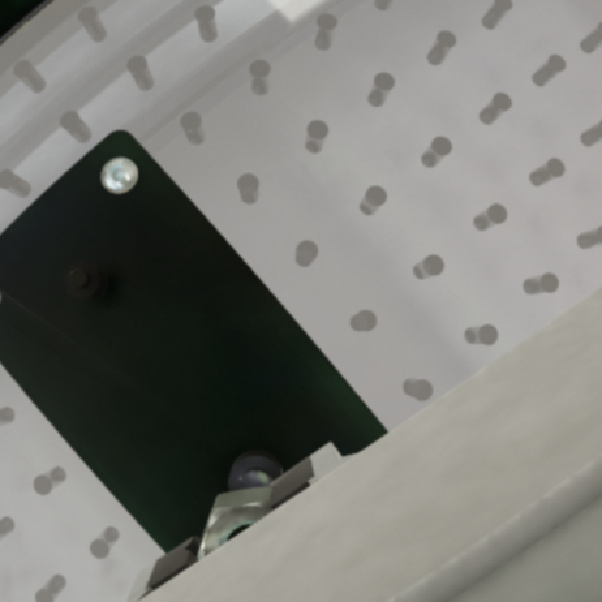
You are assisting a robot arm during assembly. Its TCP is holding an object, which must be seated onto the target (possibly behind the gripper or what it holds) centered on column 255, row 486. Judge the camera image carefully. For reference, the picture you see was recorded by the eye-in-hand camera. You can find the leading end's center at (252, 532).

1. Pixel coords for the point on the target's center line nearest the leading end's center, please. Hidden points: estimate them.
(252, 521)

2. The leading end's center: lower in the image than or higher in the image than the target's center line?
Lower

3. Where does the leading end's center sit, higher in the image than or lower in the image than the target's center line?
Lower

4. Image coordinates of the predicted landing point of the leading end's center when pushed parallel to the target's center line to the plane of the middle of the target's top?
(255, 495)

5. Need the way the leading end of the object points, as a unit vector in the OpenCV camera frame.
[-0.04, -0.27, 0.96]

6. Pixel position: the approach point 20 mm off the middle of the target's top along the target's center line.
(253, 505)
